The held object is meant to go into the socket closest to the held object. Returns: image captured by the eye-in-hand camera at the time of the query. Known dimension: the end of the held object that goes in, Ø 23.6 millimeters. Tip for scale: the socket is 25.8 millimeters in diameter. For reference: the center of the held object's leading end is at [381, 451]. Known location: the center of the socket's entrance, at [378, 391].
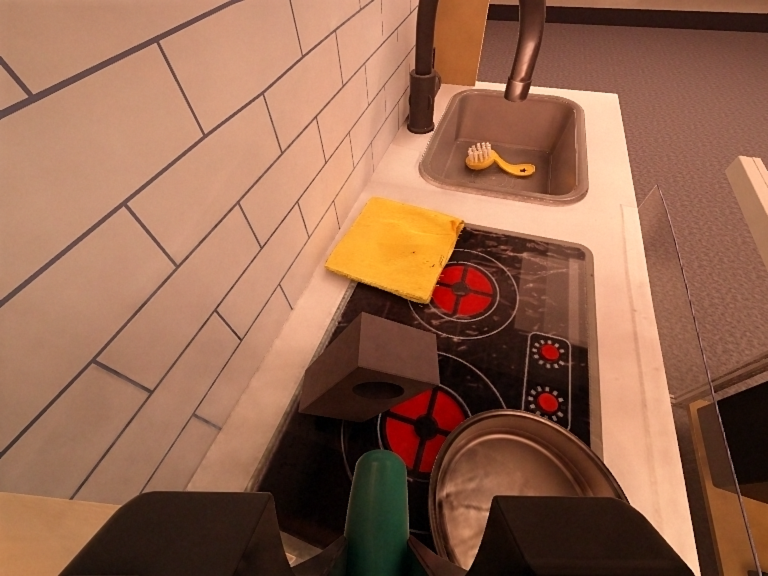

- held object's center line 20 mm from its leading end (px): [379, 503]
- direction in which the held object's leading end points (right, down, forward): [0.03, -0.75, 0.66]
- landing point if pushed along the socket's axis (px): [382, 394]
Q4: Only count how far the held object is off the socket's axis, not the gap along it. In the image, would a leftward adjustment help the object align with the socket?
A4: Yes
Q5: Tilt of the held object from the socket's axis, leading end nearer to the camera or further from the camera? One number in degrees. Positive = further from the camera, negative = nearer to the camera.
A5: +5
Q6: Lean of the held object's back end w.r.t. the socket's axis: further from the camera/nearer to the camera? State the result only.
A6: nearer
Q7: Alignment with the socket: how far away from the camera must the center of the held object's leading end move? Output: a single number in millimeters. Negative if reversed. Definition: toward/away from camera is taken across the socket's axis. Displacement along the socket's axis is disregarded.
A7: -5.2
